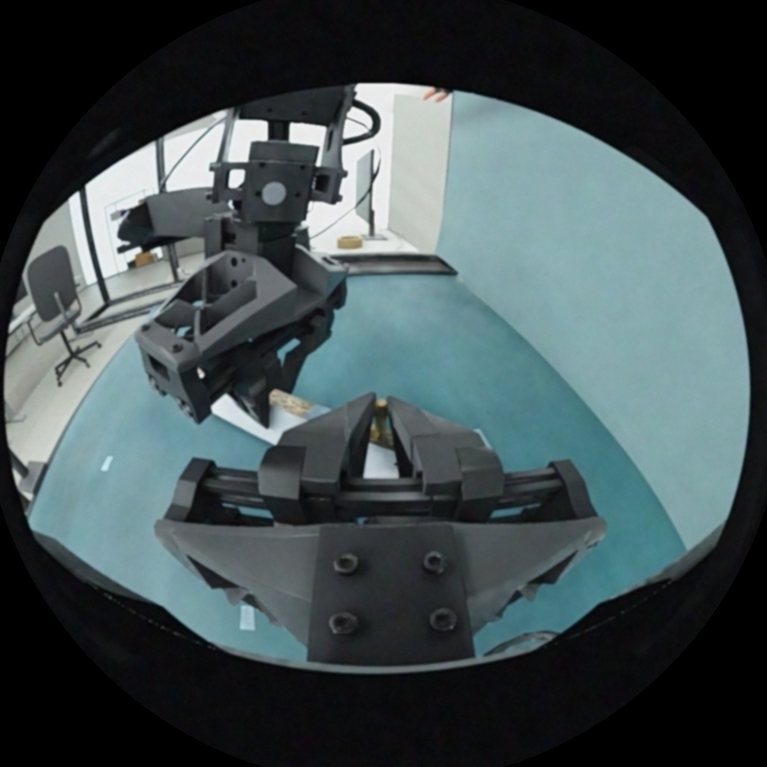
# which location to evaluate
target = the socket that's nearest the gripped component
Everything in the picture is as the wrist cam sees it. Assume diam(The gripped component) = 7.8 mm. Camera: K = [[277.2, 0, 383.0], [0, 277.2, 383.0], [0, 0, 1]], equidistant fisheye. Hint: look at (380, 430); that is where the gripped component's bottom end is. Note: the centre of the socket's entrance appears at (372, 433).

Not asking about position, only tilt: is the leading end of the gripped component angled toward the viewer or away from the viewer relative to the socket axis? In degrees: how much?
0°

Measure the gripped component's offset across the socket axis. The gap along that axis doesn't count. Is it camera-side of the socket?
No.

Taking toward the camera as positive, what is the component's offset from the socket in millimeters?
-1.7 mm
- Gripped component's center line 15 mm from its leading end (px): (380, 414)
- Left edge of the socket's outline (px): (366, 433)
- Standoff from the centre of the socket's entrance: 1.8 mm
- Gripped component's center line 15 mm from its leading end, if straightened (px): (381, 414)
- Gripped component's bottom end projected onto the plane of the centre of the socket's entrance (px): (380, 432)
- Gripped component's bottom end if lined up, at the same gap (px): (372, 432)
